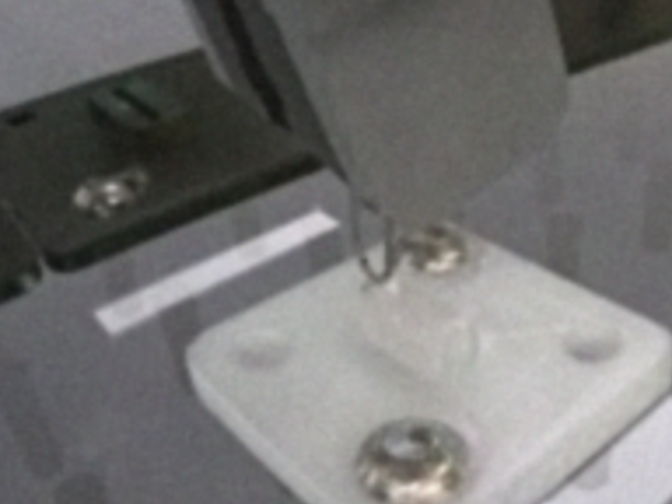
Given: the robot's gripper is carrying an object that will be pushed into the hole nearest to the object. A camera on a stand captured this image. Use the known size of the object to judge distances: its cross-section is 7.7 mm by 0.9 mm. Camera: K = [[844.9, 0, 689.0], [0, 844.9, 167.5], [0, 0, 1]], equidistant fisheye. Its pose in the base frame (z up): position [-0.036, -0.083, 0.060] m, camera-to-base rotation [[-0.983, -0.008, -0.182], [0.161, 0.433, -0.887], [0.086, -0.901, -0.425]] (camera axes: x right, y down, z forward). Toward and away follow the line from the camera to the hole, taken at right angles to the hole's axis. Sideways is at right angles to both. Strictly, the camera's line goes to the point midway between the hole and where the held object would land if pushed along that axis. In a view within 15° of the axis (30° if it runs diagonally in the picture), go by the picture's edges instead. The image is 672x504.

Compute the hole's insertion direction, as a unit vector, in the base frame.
[0.00, 0.00, -1.00]
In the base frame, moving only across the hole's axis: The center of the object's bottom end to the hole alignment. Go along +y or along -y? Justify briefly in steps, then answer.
Move right ≈ 4.3 mm, along [-0.98, -0.19, 0.00]
Move to the far side ≈ 1.2 mm, along [0.19, -0.98, 0.00]
y: 4.3 × -0.19 + 1.2 × -0.98 = -2.0 mm
So: -y
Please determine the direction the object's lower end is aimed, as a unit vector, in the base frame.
[0.06, 0.05, -1.00]
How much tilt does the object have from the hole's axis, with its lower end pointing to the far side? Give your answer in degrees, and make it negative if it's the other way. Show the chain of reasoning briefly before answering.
If it were straight, the object would be seen about 57° from end-on
It's seen about 60° from end-on
Its upper end leans 60 - 57 = 3° to the far side, so its lower end points to the near side
So: -3
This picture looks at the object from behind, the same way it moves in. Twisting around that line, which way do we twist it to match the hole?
Counterclockwise.
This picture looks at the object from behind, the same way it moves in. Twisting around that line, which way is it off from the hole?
Clockwise.
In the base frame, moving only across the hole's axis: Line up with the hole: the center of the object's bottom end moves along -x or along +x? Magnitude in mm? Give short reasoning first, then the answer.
Move right ≈ 4.3 mm, along [-0.98, -0.19, 0.00]
Move to the far side ≈ 1.2 mm, along [0.19, -0.98, 0.00]
x: 4.3 × -0.98 + 1.2 × 0.19 = -4.0 mm
So: -x, 4.0 mm
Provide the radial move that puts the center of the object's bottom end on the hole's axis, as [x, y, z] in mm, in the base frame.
[-4.0, -2.0, 0.0]
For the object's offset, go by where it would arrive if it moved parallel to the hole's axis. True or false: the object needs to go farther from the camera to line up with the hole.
True
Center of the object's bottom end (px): (373, 282)
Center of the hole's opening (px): (418, 297)
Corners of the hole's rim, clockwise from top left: (380, 283), (396, 274), (459, 311), (442, 321)
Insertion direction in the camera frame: [-0.09, 0.90, 0.42]
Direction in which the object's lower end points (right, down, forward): [-0.14, 0.92, 0.36]
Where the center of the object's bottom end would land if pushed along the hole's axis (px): (376, 307)
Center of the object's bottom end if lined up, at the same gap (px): (416, 271)
